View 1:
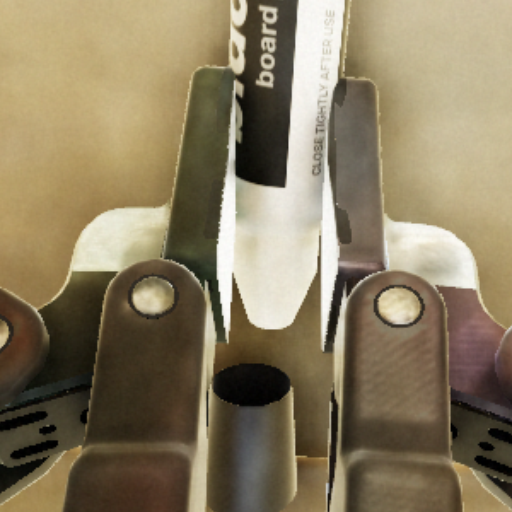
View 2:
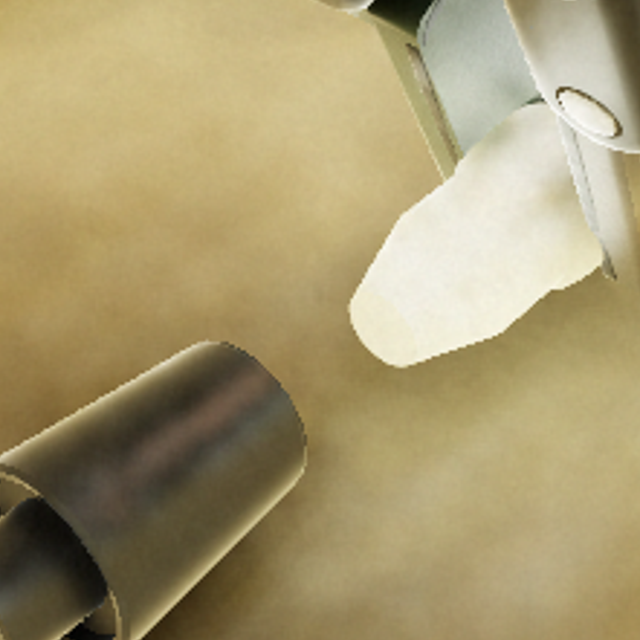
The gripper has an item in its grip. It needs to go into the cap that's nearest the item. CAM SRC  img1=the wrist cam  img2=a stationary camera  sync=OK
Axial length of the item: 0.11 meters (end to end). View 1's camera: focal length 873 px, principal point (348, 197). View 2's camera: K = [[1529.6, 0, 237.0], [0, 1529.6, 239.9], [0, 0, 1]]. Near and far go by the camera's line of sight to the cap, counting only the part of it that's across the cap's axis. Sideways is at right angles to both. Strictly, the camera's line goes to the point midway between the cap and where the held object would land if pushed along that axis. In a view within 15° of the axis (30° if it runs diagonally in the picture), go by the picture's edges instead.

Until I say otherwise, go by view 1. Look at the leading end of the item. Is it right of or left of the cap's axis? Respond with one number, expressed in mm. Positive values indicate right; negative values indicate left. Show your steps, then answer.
Leading end at (271, 316), cap at (251, 385)
Gap along the axis ≈ 15.3 mm
Pushed straight in, it lands at (268, 392)
Its miss has a component of 17.4 px right
Scale that way ≈ 5.52 px/mm
Offset = 17.4 / 5.52 = 3.2 mm
=> +3.2

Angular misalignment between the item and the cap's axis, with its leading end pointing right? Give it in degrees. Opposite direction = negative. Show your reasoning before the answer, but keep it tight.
Leading end at (271, 316)
50 mm back along its center line: (288, 35)
If it were straight, that would be at (281, 29)
The difference has a component of 7.6 px right
At about 6.54 px/mm, that's 7.6 / 6.54 = 1.2 mm
Its tail end leans asin(1.2 / 50) = 1° that way, so its leading end points left
=> -1

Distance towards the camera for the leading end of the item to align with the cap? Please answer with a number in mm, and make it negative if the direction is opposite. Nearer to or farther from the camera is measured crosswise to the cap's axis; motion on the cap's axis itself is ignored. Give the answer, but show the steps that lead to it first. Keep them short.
View 1: leading end at (271, 316), cap at (251, 385)
View 2: leading end at (382, 329), cap at (242, 414)
Let g be the gap along the axis, d the offset away from view 1's camera, and s the offset to the right in view 1
s ≈ 3.2 mm
In view 1 it looks 11.8 mm out along the axis: 0.84 g + 0.54 d - 0.01 s = 11.8
In view 2 it looks 14.9 mm out along the axis: 0.86 g - 0.44 d + 0.27 s = 14.9
Solving: g = 15.3 mm, d = -1.9 mm
=> -1.9

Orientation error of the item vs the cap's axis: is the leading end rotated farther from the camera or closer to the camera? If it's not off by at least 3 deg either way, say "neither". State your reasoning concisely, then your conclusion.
If it were straight, the item would be seen about 62° from end-on
It's seen about 58° from end-on
Its tail end leans 62 - 58 = 4° closer to the camera, so its leading end points farther from the camera
=> farther
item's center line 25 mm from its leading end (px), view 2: (545, 196)
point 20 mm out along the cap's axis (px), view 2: (385, 305)
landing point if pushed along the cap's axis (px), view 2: (270, 417)
